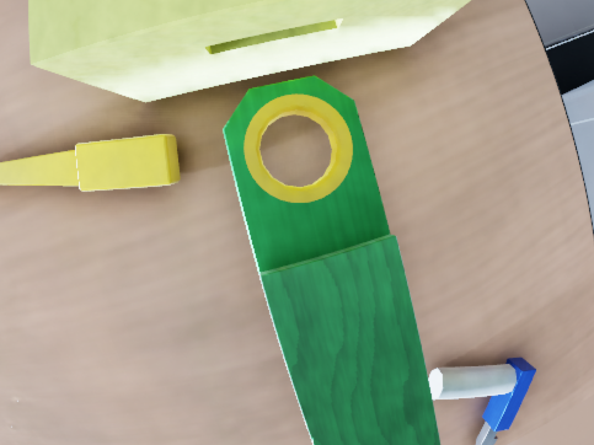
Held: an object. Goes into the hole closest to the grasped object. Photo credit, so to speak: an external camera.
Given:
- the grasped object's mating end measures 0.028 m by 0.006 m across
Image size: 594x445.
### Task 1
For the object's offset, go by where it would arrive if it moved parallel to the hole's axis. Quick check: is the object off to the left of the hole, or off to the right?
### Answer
It's off to the left.

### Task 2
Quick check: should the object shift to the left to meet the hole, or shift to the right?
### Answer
It should shift to the right.

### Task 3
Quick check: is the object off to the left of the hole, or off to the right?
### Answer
It's off to the left.

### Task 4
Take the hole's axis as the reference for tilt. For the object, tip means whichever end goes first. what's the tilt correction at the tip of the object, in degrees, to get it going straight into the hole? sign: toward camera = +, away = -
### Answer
+7°

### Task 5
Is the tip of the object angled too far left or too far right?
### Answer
Too far left

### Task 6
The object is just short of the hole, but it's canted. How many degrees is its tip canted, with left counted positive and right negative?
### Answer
+2°

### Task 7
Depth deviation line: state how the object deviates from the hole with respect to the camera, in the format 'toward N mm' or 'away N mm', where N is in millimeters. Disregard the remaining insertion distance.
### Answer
away 3 mm

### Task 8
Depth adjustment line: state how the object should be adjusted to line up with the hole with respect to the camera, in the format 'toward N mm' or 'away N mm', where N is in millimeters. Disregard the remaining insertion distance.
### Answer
toward 3 mm

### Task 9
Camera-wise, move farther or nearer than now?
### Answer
Nearer
